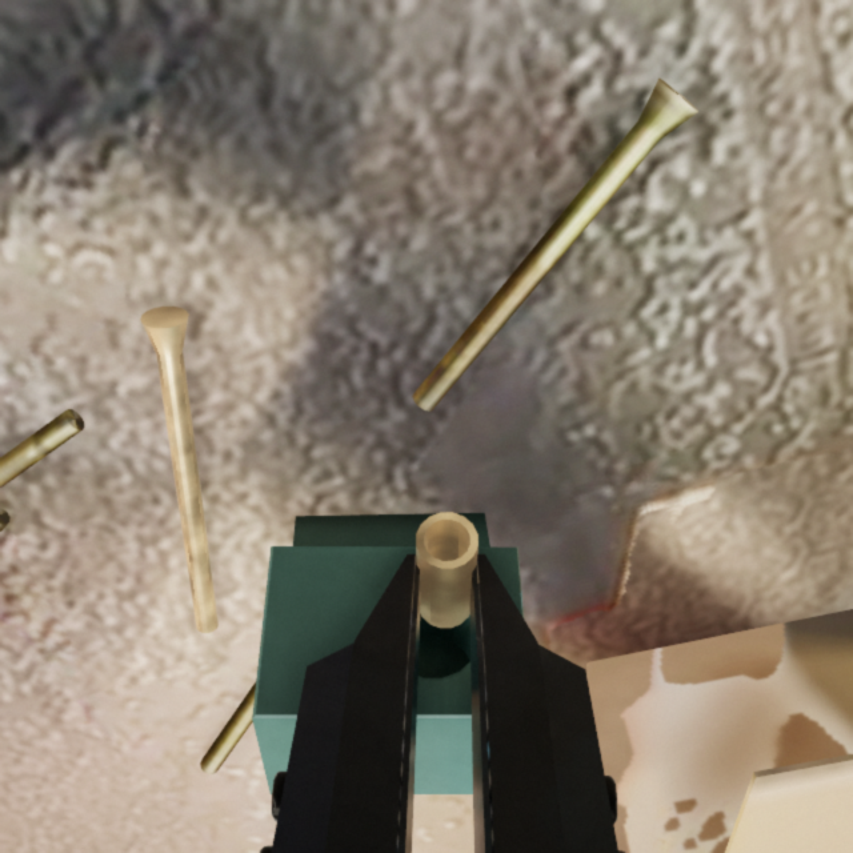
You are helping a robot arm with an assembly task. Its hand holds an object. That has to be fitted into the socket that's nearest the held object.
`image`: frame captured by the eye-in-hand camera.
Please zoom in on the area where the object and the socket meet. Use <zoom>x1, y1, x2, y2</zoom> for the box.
<zoom>300, 460, 560, 720</zoom>
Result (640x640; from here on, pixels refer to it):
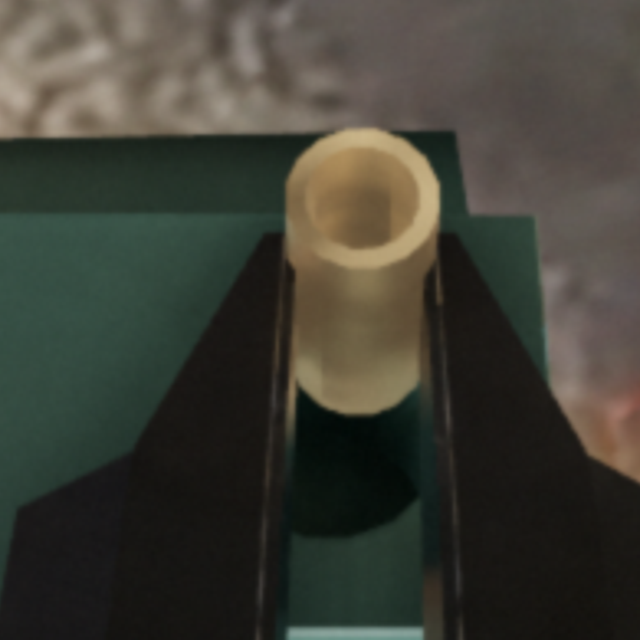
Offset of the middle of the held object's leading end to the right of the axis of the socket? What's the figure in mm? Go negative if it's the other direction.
1.6
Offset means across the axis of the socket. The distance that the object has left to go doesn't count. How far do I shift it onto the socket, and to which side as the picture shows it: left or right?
1.6 mm to the left
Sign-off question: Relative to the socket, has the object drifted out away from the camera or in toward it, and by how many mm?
Out away from the camera, 4.3 mm
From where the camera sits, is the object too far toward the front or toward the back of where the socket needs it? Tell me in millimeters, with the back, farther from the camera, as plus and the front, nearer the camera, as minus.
+4.3 mm
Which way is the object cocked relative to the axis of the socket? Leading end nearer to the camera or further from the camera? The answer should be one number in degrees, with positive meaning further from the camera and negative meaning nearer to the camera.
9
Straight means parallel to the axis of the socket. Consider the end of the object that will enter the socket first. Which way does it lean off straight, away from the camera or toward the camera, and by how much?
Away from the camera, 9°
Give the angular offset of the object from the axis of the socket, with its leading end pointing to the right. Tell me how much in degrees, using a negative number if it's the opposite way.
1
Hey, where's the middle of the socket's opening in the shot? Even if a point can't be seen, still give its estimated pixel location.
(326,433)
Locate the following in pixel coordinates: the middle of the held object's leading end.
(357,350)
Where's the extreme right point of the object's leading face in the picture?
(427,354)
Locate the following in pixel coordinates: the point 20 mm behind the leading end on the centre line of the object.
(362,203)
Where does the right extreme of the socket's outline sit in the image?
(441,440)
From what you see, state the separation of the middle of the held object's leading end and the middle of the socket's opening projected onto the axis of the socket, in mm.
2.7 mm
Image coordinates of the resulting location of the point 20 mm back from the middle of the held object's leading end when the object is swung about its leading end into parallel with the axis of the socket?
(370,156)
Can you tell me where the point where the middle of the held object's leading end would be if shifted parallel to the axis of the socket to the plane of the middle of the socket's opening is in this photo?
(356,373)
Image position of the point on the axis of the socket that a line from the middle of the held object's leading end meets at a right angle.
(327,410)
